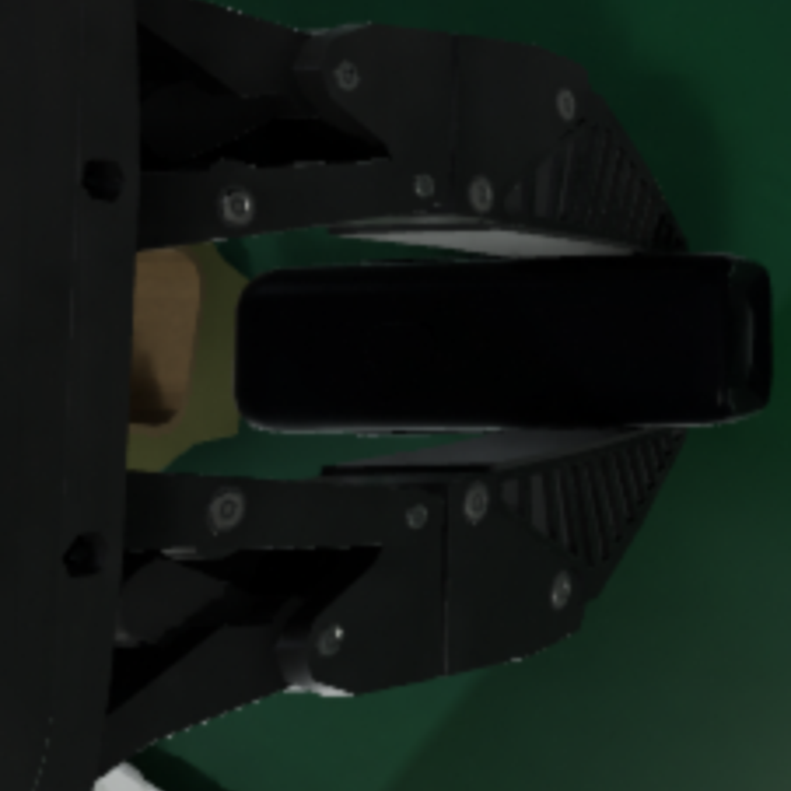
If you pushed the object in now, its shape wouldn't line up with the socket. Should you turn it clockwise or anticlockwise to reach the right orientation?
Turn it clockwise.
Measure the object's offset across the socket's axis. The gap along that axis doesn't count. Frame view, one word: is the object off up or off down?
down
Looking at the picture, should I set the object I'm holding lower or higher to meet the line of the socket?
higher
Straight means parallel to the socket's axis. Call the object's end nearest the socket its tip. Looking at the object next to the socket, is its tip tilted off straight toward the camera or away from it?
Its tip is tilted off away from the camera.
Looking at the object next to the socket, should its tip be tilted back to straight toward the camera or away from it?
Its tip should be tilted back toward the camera.
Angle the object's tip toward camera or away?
toward
